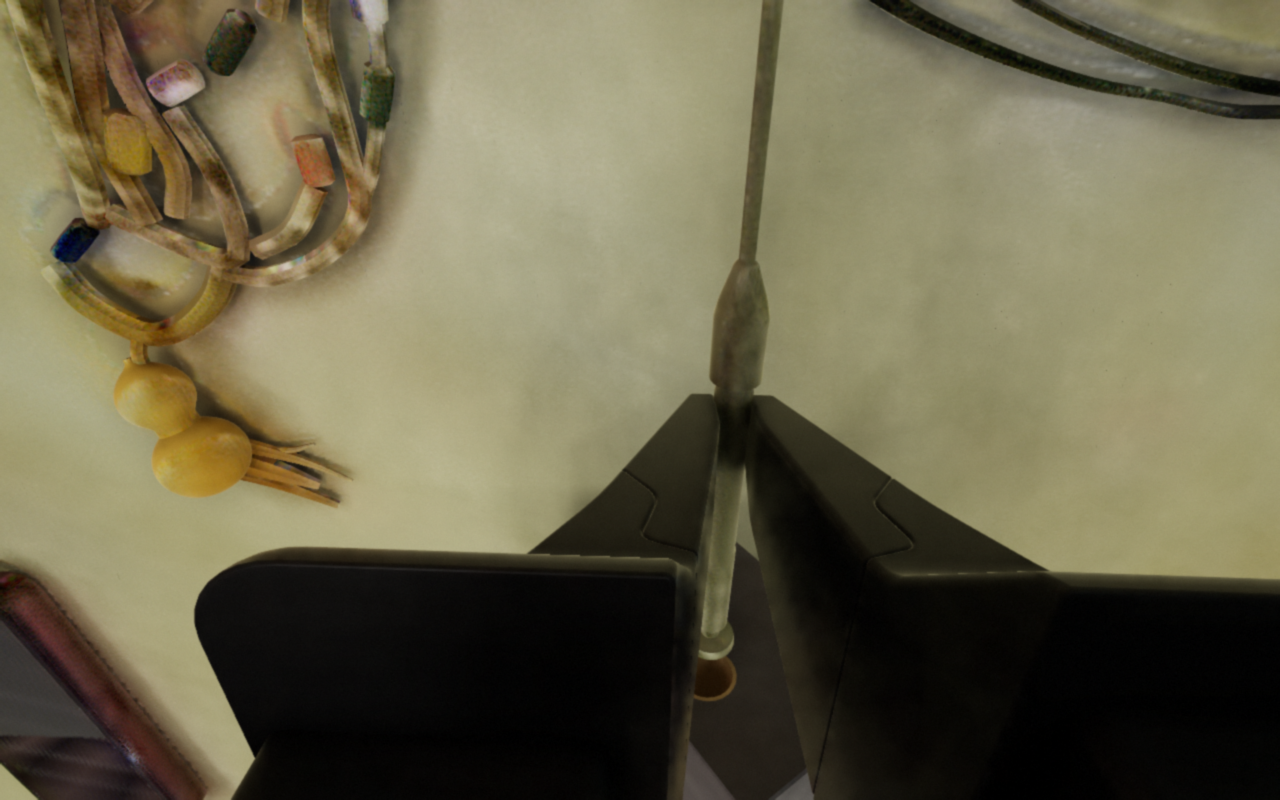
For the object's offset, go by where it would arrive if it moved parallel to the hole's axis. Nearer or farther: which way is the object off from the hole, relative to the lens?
Nearer
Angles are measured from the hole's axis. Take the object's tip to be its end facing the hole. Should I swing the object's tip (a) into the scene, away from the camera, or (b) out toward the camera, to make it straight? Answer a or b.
b
